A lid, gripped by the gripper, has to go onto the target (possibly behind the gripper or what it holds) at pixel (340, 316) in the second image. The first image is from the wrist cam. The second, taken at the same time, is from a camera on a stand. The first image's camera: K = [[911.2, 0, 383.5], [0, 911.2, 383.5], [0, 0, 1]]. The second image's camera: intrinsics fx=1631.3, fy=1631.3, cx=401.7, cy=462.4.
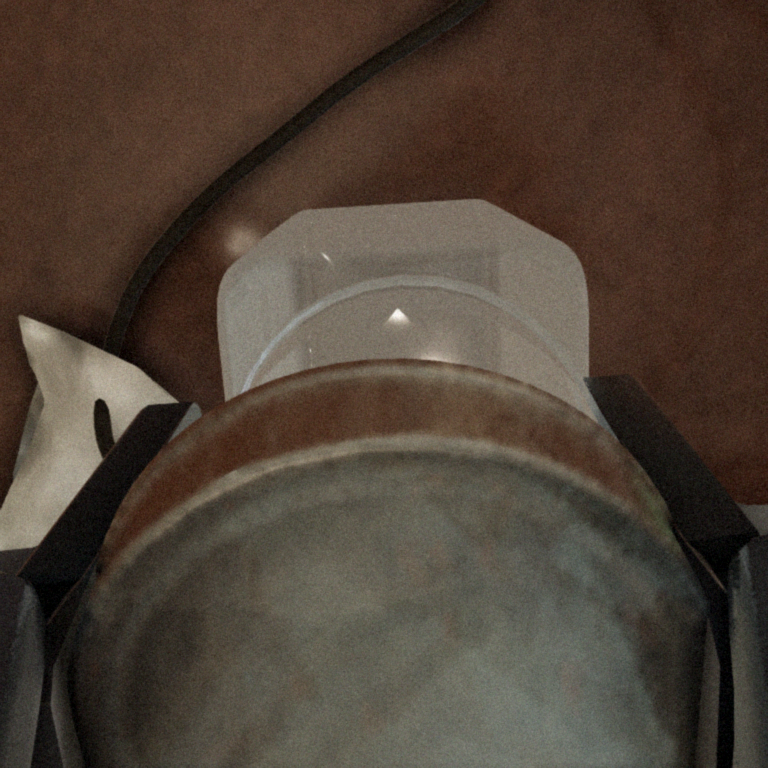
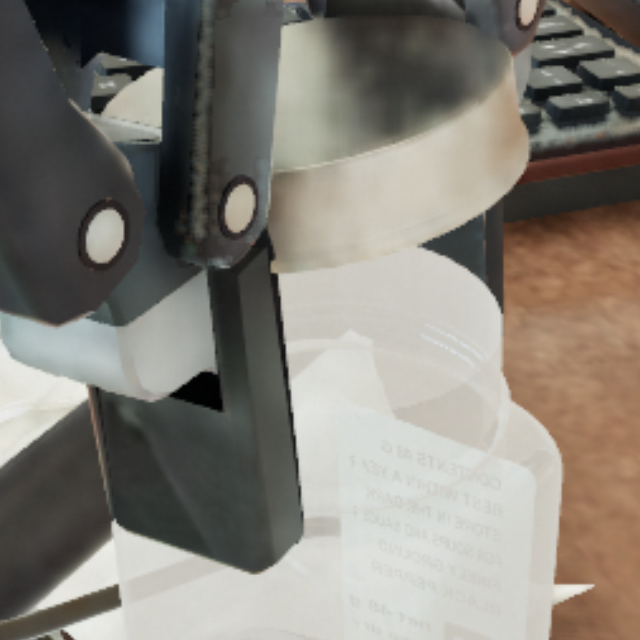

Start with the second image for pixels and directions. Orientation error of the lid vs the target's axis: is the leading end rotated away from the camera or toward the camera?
Toward
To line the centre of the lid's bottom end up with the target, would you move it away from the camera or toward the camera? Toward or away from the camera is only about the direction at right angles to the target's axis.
Toward
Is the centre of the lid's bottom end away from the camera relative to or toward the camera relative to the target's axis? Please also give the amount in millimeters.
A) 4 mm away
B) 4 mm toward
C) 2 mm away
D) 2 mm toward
A
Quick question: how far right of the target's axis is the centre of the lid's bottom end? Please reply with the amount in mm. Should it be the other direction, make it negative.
-2
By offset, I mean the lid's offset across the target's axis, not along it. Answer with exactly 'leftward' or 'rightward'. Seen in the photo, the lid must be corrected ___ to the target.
rightward
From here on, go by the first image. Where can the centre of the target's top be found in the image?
(413, 502)
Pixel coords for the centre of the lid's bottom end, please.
(391, 623)
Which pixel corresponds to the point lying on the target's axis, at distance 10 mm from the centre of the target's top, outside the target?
(414, 548)
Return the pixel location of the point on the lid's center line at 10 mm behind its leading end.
(393, 722)
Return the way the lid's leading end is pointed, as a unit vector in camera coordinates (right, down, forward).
[-0.01, -0.43, 0.90]
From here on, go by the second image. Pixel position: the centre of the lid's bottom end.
(320, 179)
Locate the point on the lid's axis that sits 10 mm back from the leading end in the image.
(302, 90)
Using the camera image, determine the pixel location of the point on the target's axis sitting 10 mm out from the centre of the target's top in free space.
(340, 237)
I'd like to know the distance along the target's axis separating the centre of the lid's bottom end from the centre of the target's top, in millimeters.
15 mm
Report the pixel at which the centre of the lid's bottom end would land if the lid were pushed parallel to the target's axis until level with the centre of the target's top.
(321, 298)
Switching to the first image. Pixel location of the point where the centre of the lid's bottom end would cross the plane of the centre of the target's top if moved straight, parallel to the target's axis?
(393, 542)
